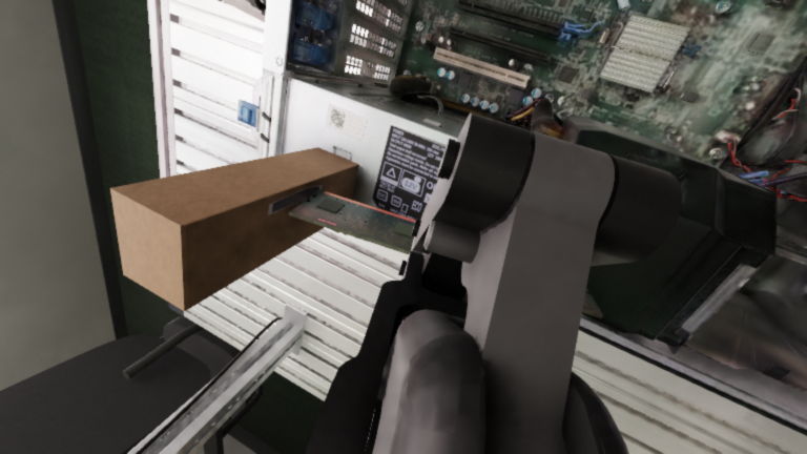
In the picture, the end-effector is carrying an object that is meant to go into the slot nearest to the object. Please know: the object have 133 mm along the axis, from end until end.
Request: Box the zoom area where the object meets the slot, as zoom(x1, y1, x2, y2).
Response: zoom(250, 130, 460, 340)
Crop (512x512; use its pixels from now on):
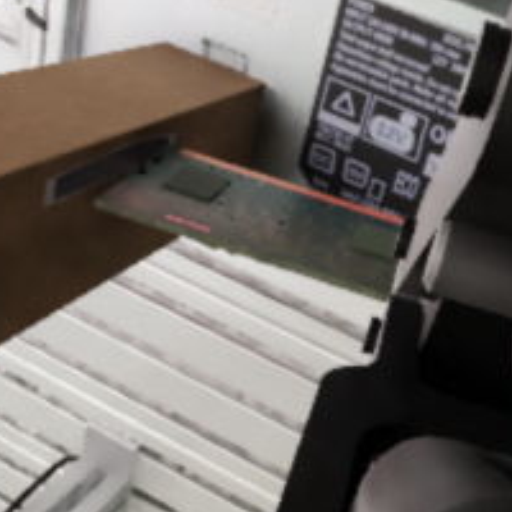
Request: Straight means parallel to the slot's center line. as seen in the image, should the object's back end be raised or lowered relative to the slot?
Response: it should be lowered.
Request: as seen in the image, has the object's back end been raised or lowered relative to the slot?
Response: it's been raised.
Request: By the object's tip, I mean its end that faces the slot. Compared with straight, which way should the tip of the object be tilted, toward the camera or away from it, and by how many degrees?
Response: Away from the camera, 8°
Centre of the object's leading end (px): (135, 172)
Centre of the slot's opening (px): (117, 163)
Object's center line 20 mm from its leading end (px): (235, 205)
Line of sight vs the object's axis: 69°
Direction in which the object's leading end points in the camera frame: [-0.95, -0.31, 0.05]
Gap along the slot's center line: 4.3 mm
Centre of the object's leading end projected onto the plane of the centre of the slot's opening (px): (117, 163)
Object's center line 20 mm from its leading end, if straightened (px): (226, 214)
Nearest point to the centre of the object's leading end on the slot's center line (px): (135, 171)
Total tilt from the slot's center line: 11°
